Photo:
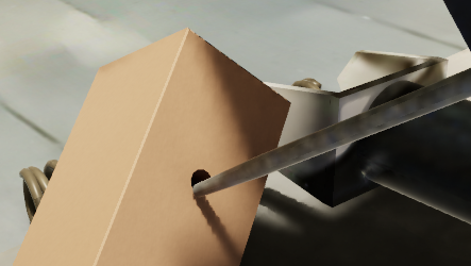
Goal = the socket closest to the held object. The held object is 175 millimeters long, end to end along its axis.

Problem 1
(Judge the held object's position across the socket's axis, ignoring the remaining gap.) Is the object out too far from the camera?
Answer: No

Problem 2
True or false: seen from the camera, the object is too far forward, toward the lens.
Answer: True

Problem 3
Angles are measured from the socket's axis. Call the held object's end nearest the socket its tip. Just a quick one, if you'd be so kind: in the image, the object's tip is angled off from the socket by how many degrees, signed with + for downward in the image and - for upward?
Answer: +6.2°

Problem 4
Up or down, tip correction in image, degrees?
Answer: Up 6.2°

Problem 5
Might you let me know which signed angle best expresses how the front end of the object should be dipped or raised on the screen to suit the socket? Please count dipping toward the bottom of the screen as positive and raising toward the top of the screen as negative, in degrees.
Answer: -6.2°

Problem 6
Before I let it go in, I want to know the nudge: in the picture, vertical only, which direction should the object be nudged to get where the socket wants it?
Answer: Up

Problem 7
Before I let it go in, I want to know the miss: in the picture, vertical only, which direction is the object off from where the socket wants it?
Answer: Down

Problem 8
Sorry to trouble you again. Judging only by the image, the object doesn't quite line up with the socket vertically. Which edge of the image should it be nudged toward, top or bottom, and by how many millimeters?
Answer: Top, 1.6 mm

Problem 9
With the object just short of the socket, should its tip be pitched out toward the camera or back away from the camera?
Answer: Back away from the camera
